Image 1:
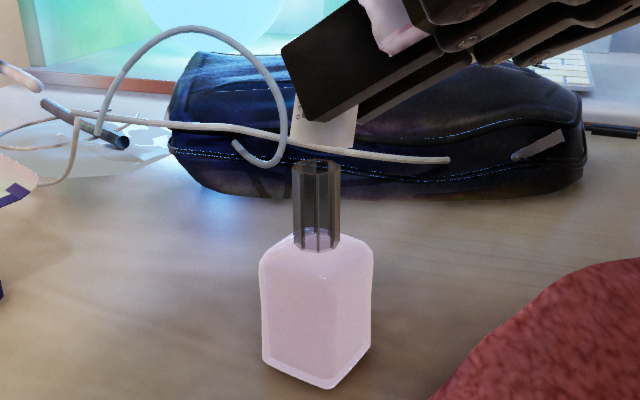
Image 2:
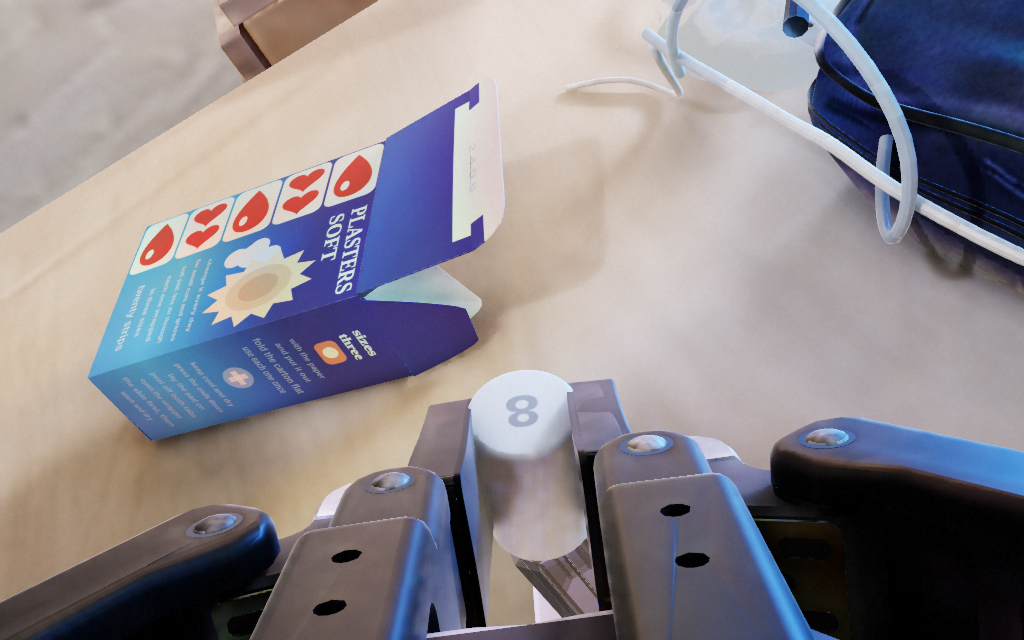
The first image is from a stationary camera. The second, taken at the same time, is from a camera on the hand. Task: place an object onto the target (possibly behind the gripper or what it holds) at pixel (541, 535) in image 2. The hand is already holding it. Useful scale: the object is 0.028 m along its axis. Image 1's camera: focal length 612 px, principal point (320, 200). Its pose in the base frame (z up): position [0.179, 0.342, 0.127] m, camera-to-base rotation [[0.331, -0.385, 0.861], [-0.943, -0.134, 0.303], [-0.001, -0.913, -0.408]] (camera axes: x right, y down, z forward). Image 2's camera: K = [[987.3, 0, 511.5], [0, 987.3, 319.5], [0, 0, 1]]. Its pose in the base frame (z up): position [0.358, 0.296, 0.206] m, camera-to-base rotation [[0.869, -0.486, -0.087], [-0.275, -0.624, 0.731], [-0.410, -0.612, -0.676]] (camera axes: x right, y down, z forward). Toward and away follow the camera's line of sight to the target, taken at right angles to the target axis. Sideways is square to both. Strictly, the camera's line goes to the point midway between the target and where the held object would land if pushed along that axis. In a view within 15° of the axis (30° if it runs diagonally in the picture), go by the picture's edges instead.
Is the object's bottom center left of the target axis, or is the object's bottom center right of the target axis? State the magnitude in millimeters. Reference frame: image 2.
2 mm right
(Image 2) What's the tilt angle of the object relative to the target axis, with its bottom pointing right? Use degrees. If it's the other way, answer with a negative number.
-16
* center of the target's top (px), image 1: (316, 166)
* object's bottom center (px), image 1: (320, 143)
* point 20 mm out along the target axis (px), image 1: (315, 96)
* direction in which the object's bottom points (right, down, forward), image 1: [-0.14, 0.98, 0.15]
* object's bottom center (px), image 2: (541, 514)
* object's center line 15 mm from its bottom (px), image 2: (531, 461)
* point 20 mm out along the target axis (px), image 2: (492, 477)
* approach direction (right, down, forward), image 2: [0.41, 0.61, 0.68]
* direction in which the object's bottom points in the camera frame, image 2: [0.13, 0.70, 0.71]
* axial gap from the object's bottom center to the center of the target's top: 6 mm
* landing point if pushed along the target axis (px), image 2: (555, 531)
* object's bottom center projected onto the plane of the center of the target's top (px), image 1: (320, 163)
